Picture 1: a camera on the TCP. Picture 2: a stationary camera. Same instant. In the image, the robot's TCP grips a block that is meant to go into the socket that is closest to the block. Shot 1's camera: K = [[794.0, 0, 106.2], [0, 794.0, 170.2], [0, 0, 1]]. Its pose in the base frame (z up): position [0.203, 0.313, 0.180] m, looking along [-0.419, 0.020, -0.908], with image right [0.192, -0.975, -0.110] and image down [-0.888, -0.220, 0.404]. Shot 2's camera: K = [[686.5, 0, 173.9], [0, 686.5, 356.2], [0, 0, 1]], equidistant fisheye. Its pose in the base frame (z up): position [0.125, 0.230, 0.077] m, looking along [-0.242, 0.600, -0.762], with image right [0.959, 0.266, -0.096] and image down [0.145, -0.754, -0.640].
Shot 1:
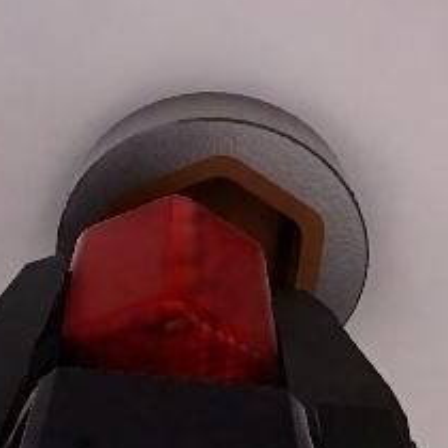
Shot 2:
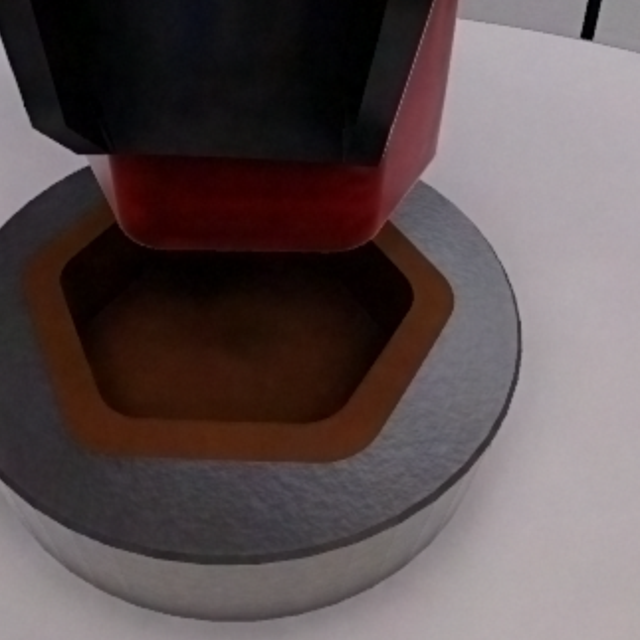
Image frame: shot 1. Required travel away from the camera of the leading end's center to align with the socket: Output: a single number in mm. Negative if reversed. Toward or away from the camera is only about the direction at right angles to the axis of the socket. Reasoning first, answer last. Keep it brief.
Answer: Shot 1: leading end at [167, 281], socket at [208, 264]
Shot 2: leading end at [252, 148], socket at [231, 283]
Let g be the gap along the axis, d the offset away from shot 1's camera, and s the offset to the right in shot 1
s ≈ -9.2 mm
In shot 1 it looks 3.8 mm out along the axis: 0.51 g + 0.86 d + 0.04 s = 3.8
In shot 2 it looks 16.1 mm out along the axis: 0.72 g + 0.03 d - 0.69 s = 16.1
Solving: g = 13.7 mm, d = -3.3 mm
So: 3.3
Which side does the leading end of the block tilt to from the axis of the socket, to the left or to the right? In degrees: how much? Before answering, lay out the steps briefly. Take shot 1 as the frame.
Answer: Leading end at [167, 281]
30 mm back along its center line: [161, 368]
If it were straight, that would be at [160, 368]
The difference has a component of 1.1 px to the right
At about 5.46 px/mm, that's 1.1 / 5.46 = 0.2 mm
Its back end leans asin(0.2 / 30) = 0° that way
So: 0°
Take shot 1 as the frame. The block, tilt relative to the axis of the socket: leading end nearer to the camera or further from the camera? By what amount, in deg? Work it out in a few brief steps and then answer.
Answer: If it were straight, the block would be seen about 32° from end-on
It's seen about 32° from end-on
Its back end leans 32 - 32 = 0°
So: 0°
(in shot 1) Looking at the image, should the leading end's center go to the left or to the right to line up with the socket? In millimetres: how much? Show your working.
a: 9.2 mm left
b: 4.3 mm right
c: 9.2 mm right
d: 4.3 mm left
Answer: Leading end at [167, 281], socket at [208, 264]
Gap along the axis ≈ 13.6 mm
Pushed straight in, it lands at [169, 250]
Its miss has a component of 39.5 px to the left
Scale that way ≈ 4.3 px/mm
Offset = 39.5 / 4.3 = 9.2 mm
So: c
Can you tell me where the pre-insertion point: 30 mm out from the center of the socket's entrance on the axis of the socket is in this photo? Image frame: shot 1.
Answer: [209, 340]
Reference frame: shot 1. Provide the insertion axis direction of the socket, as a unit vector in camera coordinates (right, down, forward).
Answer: [0.11, -0.40, 0.91]
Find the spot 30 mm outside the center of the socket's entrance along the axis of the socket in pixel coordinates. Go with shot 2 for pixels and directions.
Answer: [217, 59]
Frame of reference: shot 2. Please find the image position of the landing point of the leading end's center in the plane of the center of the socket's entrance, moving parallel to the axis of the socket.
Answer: [254, 234]
